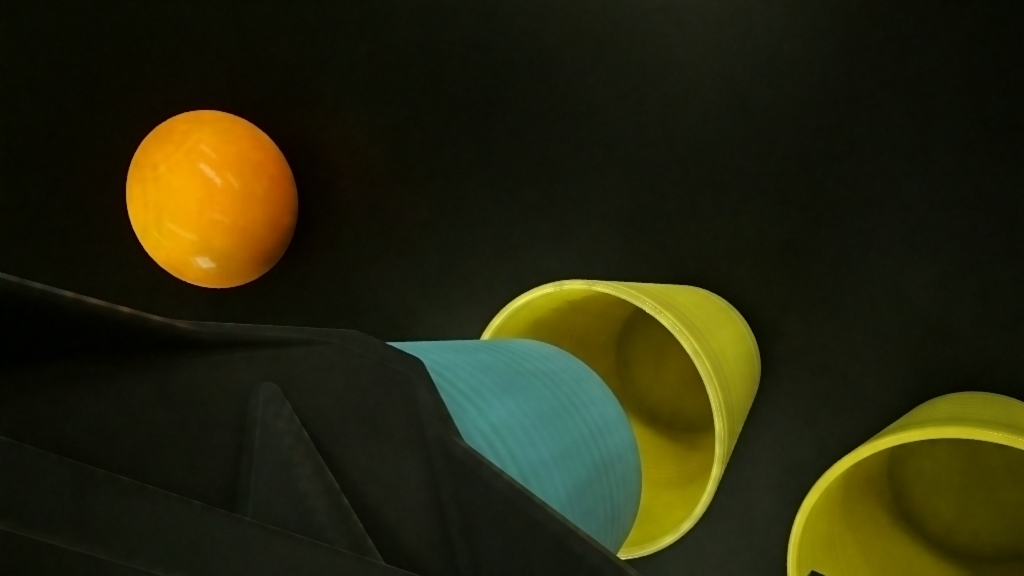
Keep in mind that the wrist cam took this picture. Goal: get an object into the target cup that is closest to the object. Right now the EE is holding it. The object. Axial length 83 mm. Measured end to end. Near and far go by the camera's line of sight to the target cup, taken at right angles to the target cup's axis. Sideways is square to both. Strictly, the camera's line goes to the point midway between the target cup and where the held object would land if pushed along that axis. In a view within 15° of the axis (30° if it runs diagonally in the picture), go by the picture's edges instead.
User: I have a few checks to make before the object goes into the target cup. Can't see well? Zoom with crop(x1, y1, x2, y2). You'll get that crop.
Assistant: crop(370, 46, 900, 576)
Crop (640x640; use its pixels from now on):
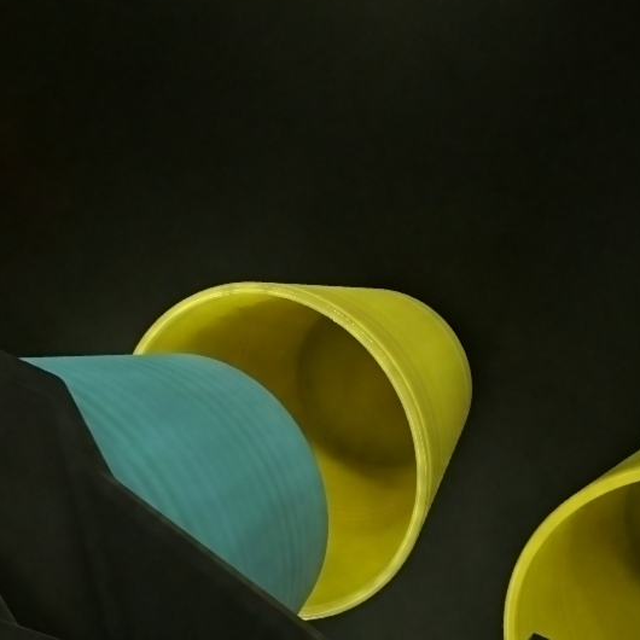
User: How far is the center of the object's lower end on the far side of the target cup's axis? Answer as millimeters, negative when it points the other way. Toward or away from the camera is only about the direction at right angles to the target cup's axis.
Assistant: -7.7
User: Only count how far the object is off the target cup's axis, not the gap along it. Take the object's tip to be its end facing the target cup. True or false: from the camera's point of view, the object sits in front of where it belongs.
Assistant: True
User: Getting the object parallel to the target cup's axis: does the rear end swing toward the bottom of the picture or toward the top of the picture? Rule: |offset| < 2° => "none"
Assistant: none
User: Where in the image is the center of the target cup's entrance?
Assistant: [257, 453]
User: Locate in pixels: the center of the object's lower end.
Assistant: [195, 497]
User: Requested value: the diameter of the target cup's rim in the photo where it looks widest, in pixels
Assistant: 330 px
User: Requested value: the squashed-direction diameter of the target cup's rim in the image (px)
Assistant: 275 px
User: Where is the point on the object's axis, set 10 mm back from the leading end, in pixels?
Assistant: [167, 513]
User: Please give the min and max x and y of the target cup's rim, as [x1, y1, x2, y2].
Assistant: [124, 293, 415, 610]
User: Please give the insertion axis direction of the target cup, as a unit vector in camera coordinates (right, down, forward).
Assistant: [0.51, -0.13, 0.85]
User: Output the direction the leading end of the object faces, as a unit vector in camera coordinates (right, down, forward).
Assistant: [0.52, -0.11, 0.85]
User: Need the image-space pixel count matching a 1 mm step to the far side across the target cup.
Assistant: 3.8
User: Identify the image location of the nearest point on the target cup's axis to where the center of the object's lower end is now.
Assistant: [164, 510]
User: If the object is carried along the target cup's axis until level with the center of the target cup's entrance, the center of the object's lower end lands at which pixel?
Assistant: [285, 441]
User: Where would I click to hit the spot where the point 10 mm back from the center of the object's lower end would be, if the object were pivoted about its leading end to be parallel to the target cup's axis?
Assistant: [167, 514]
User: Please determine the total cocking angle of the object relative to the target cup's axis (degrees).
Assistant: 0.9°
